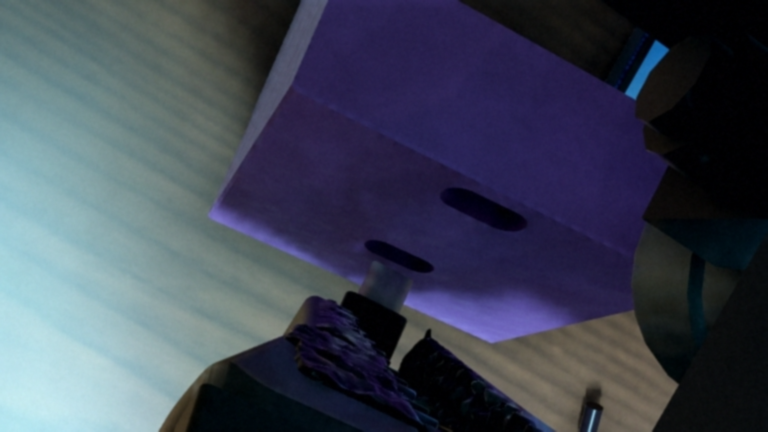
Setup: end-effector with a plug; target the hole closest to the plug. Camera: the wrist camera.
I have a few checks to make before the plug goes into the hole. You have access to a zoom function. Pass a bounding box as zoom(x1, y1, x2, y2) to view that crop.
zoom(340, 230, 460, 350)
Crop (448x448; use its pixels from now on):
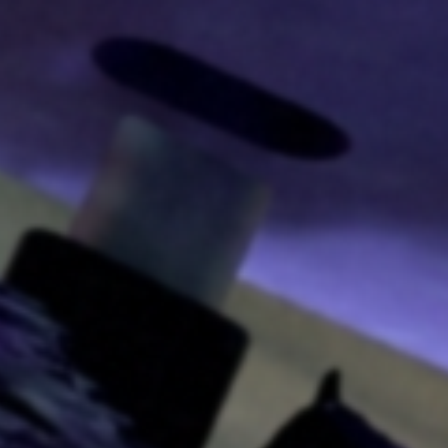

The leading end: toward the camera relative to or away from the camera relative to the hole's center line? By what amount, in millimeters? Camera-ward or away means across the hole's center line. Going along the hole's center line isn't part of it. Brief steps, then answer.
Leading end at [199, 153], hole at [220, 100]
Gap along the axis ≈ 2.0 mm
Pushed straight in, it lands at [212, 114]
Its miss has a component of 16.4 px away from the camera
Scale that way ≈ 7.08 px/mm
Offset = 16.4 / 7.08 = 2.3 mm
=> away, 2.3 mm

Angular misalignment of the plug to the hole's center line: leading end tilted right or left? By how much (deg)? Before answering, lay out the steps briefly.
Leading end at [199, 153]
10 mm back along its center line: [110, 346]
If it were straight, that would be at [132, 349]
The difference has a component of 22.2 px left
At about 21.69 px/mm, that's 22.2 / 21.69 = 1.0 mm
Its back end leans asin(1.0 / 10) = 6° that way, so its leading end points right
=> right, 6°

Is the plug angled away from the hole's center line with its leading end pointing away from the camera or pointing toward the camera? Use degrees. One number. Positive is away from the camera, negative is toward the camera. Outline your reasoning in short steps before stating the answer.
If it were straight, the plug would be seen about 71° from end-on
It's seen about 79° from end-on
Its back end leans 79 - 71 = 8° away from the camera, so its leading end points toward the camera
=> -8

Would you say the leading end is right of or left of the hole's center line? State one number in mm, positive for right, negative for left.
-0.2

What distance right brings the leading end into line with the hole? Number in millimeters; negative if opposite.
0.2
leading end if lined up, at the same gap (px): [207, 139]
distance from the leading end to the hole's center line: 2.3 mm
